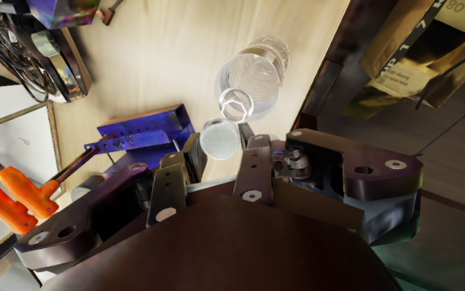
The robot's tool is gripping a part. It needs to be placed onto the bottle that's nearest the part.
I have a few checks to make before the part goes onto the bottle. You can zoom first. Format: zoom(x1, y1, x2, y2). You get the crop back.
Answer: zoom(180, 70, 280, 170)
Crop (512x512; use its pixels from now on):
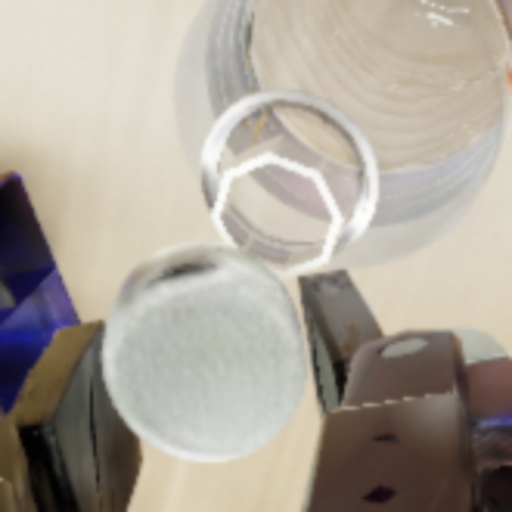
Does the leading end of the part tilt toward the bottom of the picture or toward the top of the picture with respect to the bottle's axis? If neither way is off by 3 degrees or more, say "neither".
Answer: Down
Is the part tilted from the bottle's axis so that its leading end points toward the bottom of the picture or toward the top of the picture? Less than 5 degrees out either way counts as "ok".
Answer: Down
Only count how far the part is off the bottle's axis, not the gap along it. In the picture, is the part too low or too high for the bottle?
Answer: It's too low in the picture.
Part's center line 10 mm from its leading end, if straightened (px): (180,375)
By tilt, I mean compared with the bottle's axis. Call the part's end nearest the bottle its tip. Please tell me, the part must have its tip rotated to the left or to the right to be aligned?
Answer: To the right.
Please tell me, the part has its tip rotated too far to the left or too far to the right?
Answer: Too far to the left.
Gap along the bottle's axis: 36.6 mm
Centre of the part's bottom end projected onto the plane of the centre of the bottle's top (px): (275,228)
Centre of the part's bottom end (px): (204,338)
